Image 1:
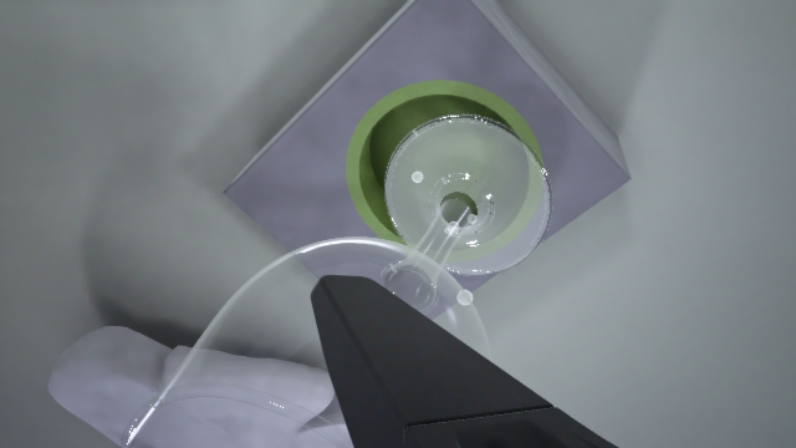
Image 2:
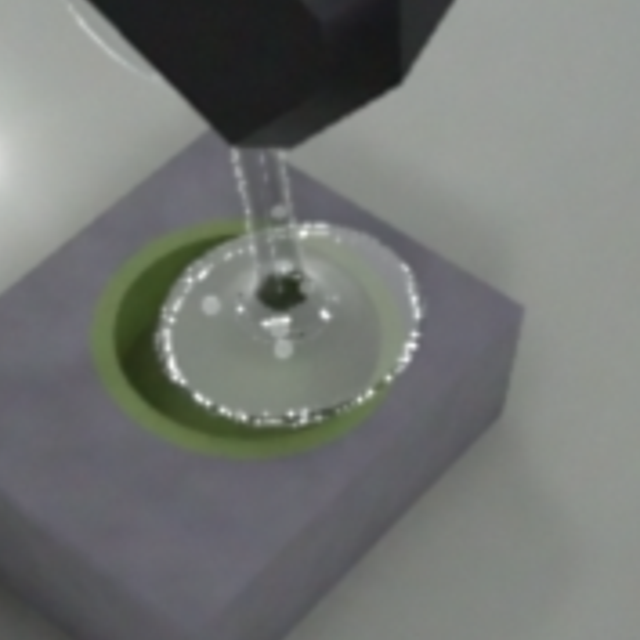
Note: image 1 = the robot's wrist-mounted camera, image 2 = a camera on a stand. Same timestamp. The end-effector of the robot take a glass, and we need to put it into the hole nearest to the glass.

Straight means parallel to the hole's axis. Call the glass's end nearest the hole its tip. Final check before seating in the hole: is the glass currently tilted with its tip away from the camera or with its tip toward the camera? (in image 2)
It is tilted with its tip 3° toward the camera.

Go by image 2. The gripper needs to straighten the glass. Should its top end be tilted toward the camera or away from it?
toward

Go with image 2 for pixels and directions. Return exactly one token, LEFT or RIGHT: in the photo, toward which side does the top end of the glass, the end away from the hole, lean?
LEFT

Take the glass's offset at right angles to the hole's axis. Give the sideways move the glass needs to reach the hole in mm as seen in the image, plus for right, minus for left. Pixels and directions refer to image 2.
-8.9 mm

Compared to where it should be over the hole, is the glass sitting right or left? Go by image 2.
right

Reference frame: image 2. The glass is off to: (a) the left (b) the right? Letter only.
b

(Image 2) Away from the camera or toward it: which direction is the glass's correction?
Away from the camera.

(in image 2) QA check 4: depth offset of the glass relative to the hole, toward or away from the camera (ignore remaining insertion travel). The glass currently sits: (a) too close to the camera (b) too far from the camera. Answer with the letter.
a
